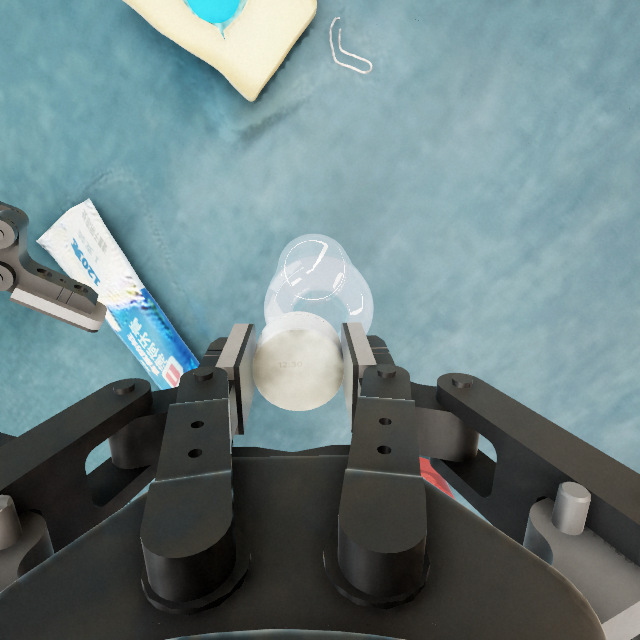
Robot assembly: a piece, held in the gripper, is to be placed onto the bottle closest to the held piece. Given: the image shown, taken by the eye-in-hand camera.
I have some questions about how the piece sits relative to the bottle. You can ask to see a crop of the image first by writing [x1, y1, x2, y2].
[220, 280, 380, 440]
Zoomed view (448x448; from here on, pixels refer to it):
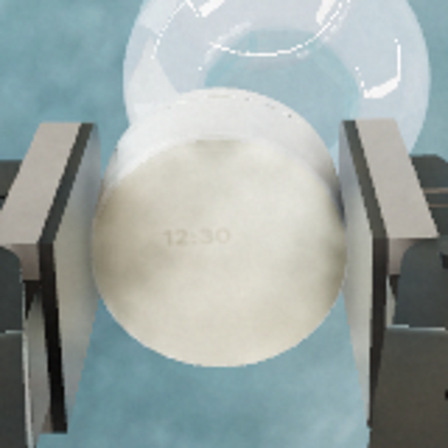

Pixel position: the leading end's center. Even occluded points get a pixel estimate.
[221, 198]

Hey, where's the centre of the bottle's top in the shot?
[281, 125]

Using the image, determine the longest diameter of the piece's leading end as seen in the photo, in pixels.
237 px

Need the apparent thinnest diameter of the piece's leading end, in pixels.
215 px

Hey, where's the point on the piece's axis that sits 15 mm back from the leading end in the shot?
[219, 249]

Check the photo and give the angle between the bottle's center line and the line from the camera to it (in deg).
15.9°

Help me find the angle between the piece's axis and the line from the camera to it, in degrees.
24.7°

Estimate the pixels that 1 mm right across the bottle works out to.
6.3

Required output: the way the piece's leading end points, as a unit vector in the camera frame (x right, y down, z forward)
[-0.03, -0.35, 0.94]

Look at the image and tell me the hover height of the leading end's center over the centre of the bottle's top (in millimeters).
31.7 mm

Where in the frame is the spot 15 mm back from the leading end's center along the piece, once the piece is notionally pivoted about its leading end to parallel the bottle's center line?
[218, 238]

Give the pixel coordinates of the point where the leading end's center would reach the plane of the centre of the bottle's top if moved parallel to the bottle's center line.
[225, 132]

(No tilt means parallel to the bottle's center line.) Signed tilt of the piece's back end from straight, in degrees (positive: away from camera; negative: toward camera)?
+5.5°

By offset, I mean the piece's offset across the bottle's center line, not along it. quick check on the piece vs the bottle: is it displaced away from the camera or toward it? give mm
away from the camera, 1.0 mm

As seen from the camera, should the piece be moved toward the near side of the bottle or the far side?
near

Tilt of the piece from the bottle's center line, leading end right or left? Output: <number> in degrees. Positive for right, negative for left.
-0.1
